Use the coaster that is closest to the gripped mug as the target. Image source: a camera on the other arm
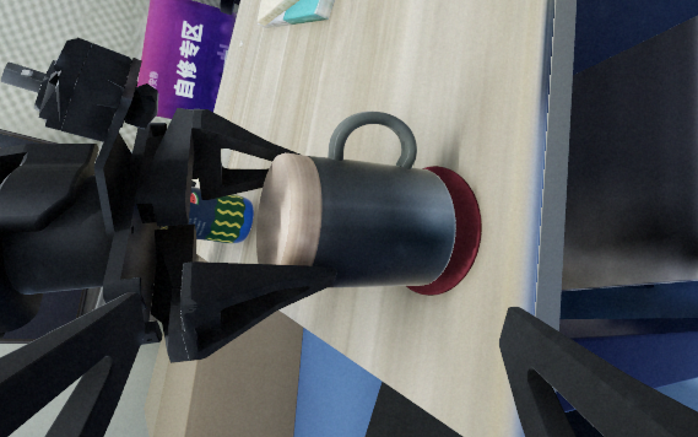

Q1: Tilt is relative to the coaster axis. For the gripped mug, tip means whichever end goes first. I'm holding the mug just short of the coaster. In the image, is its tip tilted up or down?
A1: Up
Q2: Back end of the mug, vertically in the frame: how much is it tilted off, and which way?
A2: 6°, down
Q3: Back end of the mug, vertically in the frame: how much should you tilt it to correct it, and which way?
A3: 6°, up
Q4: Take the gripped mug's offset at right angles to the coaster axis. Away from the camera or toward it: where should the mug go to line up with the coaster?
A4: Away from it
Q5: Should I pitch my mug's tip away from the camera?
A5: Yes.
